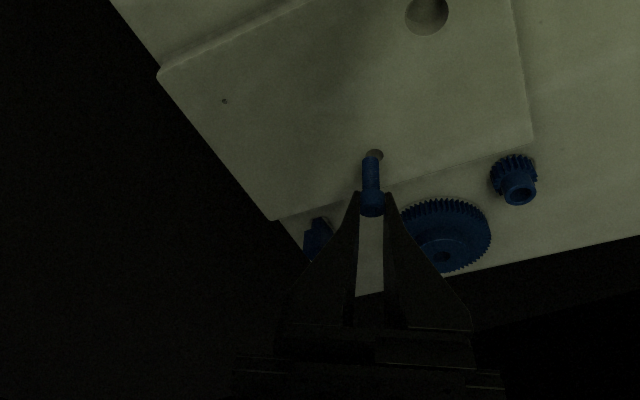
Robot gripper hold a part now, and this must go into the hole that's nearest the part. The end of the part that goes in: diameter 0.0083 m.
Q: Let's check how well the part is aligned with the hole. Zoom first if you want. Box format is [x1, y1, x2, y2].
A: [300, 110, 430, 240]
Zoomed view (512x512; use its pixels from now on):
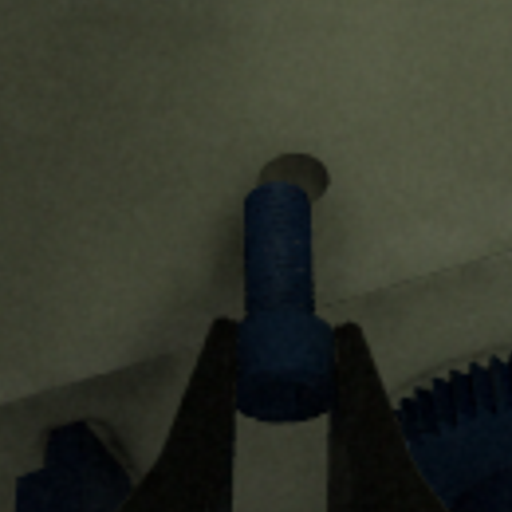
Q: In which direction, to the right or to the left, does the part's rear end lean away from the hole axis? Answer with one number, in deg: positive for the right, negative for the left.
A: -1
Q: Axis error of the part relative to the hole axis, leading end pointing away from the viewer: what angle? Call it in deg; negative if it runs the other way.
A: -13
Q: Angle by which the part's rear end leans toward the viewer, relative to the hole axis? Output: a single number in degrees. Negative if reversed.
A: -13
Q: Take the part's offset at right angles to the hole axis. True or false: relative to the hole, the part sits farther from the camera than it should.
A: False
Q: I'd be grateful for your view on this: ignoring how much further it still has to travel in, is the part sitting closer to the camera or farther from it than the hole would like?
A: closer
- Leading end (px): [277, 202]
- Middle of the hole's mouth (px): [293, 182]
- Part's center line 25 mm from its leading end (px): [283, 374]
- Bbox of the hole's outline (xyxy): [258, 154, 328, 208]
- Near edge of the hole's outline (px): [291, 154]
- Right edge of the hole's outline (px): [328, 179]
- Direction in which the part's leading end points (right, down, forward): [0.03, -0.85, 0.53]
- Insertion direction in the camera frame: [0.05, -0.70, 0.71]
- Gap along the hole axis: 10 mm
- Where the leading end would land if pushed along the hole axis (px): [274, 152]
